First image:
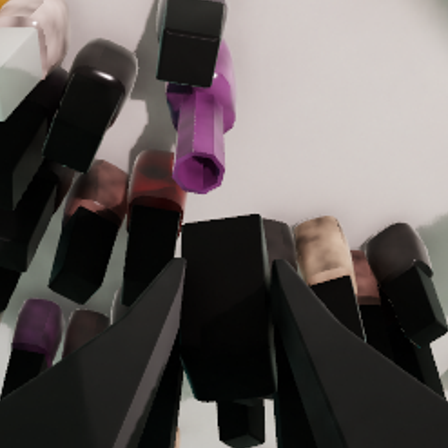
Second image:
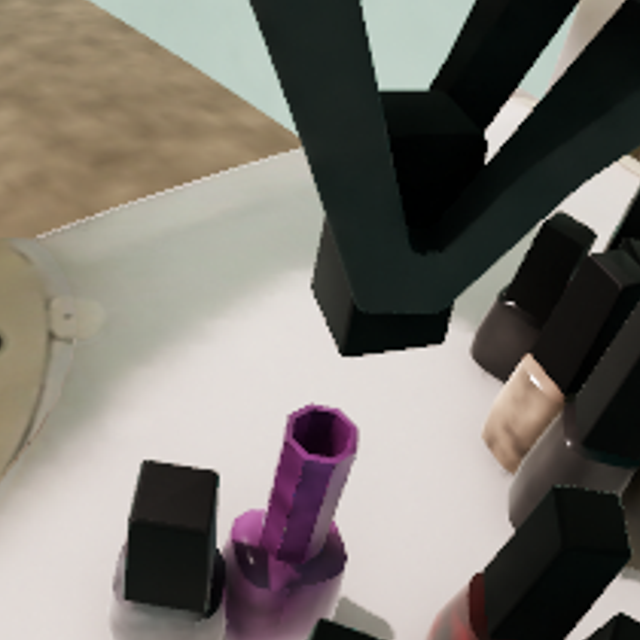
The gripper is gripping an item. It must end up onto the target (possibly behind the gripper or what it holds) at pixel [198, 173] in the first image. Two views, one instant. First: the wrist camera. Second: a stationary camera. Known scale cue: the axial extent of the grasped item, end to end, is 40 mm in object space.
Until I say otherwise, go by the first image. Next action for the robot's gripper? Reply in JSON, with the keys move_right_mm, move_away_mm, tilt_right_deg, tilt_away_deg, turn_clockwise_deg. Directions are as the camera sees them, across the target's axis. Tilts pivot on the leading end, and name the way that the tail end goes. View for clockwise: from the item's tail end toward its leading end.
{"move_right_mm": -7.4, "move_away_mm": -6.0, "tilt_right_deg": 1, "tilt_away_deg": 5, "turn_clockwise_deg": 0}

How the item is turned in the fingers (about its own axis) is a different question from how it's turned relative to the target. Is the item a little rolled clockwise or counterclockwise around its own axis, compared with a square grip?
counterclockwise
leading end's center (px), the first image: (226, 249)
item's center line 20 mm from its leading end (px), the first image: (228, 306)
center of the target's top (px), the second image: (322, 433)
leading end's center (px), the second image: (376, 312)
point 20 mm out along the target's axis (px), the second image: (344, 359)
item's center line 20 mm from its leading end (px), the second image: (396, 221)
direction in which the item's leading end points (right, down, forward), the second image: [-0.11, 0.64, 0.76]
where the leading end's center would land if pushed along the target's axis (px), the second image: (346, 405)
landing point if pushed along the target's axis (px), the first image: (224, 190)

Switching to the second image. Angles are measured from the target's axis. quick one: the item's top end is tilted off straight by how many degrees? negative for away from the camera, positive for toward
+2.3°

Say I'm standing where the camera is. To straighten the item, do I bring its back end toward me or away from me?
Away
